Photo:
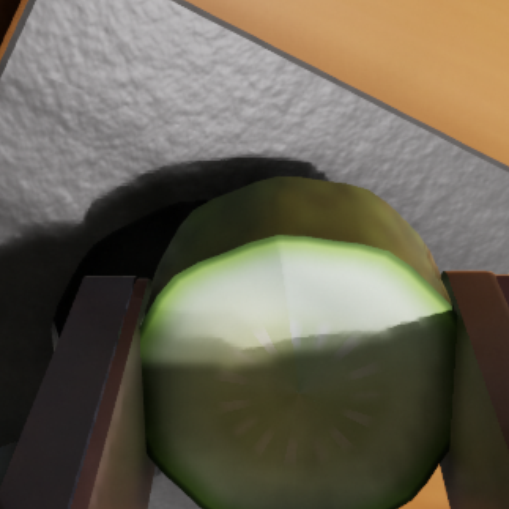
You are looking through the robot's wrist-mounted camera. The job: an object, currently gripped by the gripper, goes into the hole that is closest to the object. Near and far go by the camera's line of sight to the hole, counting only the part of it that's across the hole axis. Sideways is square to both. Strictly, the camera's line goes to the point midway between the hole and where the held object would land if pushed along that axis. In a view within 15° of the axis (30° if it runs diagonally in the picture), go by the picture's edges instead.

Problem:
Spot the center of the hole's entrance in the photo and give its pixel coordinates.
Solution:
(203, 334)
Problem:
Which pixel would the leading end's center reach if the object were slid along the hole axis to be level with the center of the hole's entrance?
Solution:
(270, 273)
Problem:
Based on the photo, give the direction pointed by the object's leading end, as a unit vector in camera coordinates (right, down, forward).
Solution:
[0.01, -0.28, 0.96]
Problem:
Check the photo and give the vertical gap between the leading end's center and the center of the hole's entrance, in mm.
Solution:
11.8
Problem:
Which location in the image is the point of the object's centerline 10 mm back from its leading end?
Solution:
(297, 347)
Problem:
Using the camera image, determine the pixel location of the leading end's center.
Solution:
(295, 309)
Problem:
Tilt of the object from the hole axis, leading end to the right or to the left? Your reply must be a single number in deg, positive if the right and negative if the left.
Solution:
15
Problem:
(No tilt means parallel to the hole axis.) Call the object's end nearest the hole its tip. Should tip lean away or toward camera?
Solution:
toward
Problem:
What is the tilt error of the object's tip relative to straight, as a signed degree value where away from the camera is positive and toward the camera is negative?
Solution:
+7°
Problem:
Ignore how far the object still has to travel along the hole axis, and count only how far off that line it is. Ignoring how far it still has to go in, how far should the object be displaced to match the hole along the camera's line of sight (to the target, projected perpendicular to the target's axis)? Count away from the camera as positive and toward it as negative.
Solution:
+3.1 mm
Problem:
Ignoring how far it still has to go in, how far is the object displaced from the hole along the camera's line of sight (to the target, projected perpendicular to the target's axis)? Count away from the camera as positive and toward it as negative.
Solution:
-3.1 mm
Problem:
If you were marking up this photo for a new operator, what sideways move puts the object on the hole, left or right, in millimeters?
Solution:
Left, 12.2 mm
